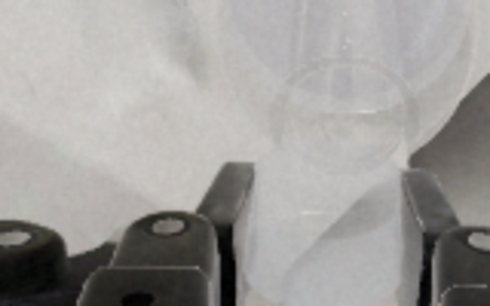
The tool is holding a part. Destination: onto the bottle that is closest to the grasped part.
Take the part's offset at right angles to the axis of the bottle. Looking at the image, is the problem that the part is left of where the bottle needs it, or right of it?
It's left of it.
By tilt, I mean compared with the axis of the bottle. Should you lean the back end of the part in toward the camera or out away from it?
toward
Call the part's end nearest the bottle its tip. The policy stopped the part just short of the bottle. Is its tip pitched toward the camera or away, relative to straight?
Its tip is pitched toward the camera.
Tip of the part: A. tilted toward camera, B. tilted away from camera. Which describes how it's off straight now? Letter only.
A
